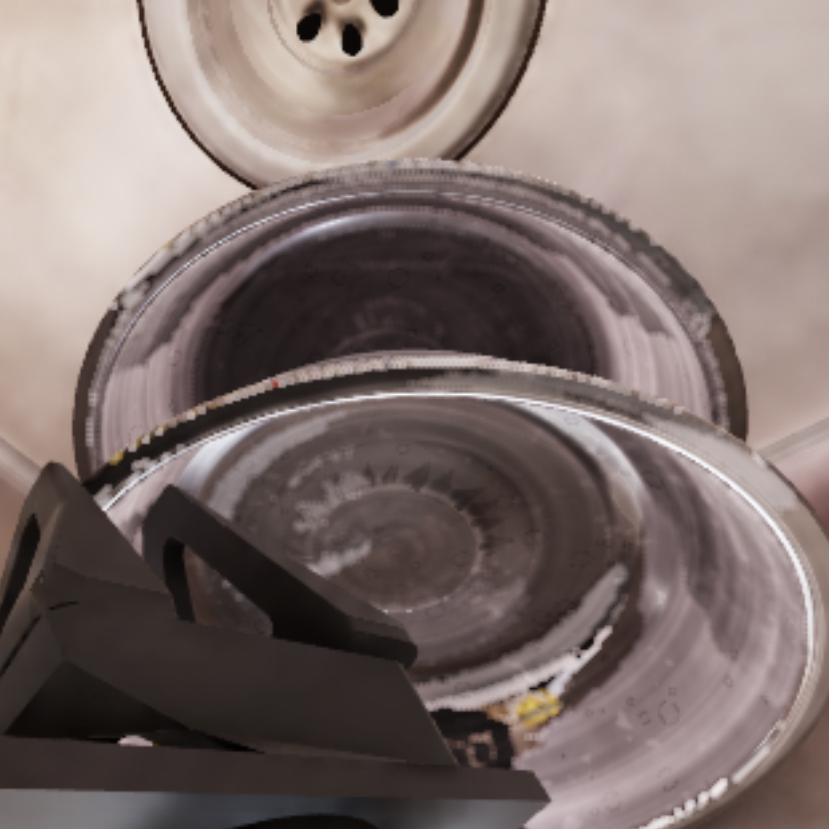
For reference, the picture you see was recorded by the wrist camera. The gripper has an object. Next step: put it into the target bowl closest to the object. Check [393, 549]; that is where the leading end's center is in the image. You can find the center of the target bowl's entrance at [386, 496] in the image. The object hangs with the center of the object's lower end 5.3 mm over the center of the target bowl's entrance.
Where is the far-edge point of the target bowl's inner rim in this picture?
[388, 677]
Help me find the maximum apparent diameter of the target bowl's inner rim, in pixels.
625 px
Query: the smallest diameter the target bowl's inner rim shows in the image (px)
481 px
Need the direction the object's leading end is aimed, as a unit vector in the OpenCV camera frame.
[0.08, -0.60, 0.80]
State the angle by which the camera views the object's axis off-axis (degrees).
43°
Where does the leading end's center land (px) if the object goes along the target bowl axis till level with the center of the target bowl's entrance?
[393, 538]
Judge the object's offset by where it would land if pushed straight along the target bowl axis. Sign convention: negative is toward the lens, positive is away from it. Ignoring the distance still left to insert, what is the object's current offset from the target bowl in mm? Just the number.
18.7
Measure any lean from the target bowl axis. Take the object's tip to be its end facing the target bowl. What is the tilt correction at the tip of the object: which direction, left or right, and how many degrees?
Right, 2°
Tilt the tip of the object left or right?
Right
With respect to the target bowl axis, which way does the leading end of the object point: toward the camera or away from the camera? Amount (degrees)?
Away, 2°
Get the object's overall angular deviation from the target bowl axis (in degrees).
3°
